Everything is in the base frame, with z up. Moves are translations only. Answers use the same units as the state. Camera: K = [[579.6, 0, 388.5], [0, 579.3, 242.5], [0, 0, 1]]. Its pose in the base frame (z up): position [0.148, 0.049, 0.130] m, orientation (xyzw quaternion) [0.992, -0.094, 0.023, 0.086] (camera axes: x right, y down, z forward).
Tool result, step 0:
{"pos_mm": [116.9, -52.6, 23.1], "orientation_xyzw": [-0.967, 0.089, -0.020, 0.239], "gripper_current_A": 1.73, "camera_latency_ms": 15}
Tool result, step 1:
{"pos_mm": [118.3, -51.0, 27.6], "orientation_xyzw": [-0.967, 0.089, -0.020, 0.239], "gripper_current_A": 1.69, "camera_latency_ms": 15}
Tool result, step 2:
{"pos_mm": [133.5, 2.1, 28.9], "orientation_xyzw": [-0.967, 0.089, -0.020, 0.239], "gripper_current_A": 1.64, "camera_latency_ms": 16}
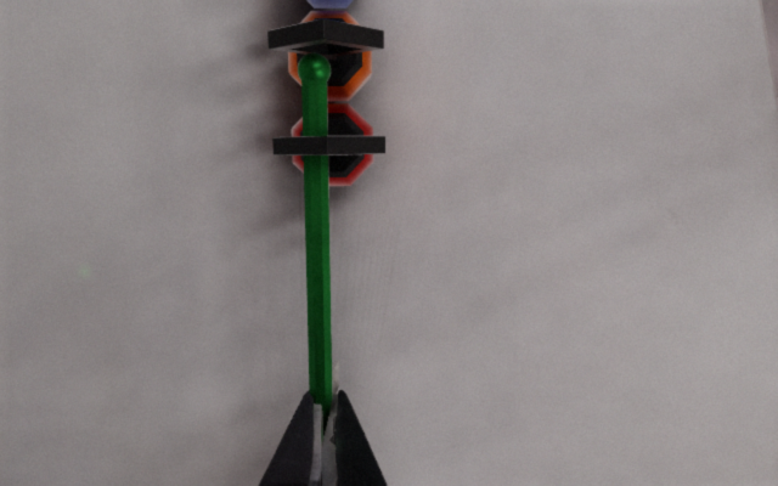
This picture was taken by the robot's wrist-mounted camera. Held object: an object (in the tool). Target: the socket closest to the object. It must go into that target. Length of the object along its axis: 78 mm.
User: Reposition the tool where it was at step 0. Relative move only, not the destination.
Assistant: [-16.6, -54.7, -5.8]
